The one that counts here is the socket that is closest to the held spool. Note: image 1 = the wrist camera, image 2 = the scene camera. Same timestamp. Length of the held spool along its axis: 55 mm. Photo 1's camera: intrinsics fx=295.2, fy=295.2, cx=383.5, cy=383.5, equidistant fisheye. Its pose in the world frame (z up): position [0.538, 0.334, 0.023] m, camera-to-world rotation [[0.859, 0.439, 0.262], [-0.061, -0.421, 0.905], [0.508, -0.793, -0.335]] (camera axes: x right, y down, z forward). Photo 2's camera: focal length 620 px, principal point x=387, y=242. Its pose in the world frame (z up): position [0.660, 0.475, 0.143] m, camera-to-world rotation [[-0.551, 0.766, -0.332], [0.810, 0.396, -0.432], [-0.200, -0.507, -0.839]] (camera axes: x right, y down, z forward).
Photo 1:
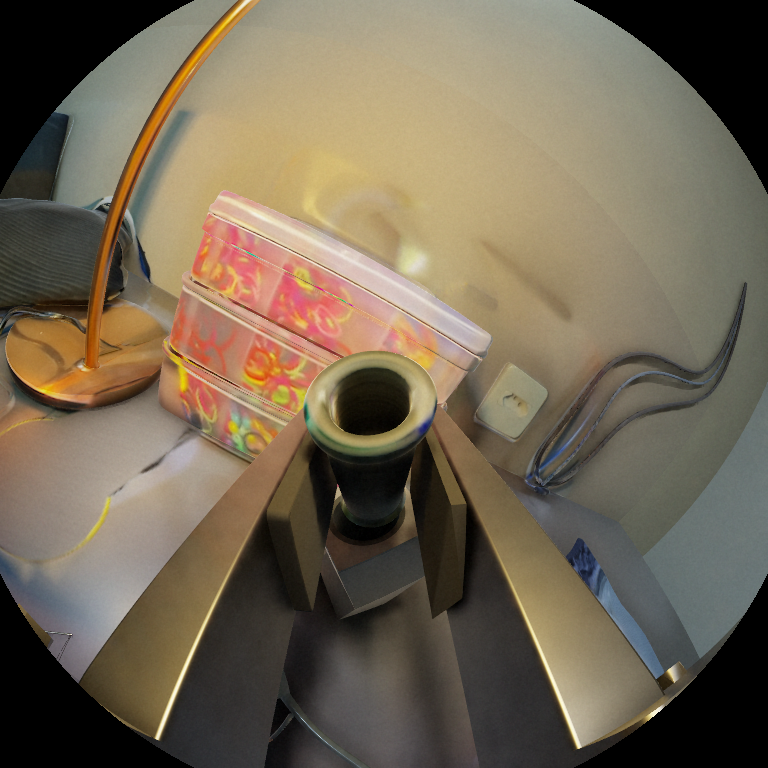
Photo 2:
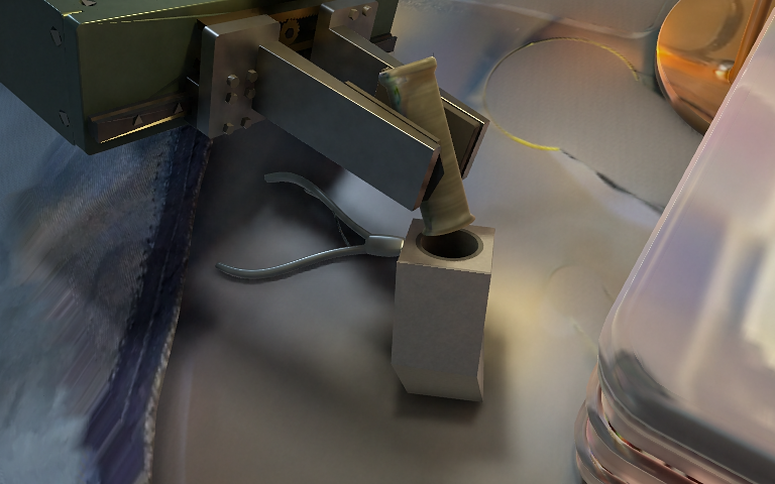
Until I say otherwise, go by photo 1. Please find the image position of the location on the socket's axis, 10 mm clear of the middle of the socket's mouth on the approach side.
x=363, y=496

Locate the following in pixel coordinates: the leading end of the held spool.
x=373, y=497

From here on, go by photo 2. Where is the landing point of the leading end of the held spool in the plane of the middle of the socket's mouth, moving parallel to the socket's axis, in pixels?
x=446, y=246

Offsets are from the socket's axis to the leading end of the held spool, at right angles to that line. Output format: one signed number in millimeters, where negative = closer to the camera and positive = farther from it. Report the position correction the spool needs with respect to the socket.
2.7

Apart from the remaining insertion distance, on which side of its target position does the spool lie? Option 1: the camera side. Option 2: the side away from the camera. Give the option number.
1

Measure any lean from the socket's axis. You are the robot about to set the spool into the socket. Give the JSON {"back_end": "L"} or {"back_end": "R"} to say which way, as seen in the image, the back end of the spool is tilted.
{"back_end": "L"}

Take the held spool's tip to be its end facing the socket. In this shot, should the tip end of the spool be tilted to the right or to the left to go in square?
It should be tilted to the left.

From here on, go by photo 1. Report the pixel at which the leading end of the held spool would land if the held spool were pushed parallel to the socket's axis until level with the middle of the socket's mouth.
x=374, y=511

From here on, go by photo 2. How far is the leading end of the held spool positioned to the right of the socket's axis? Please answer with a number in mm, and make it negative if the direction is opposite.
-0.9

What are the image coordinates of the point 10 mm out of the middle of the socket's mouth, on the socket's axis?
x=452, y=217

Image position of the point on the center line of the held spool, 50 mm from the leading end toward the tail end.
x=407, y=80

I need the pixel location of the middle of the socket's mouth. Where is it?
x=449, y=242

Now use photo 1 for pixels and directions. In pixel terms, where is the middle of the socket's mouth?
x=366, y=513

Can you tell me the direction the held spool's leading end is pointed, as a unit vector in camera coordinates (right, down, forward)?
[0.00, 0.58, 0.82]

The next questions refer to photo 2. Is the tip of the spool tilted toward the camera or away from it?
toward

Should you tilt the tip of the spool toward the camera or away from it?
away

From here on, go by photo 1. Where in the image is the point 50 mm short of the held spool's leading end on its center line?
x=363, y=423

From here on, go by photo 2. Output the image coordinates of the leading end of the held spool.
x=448, y=224
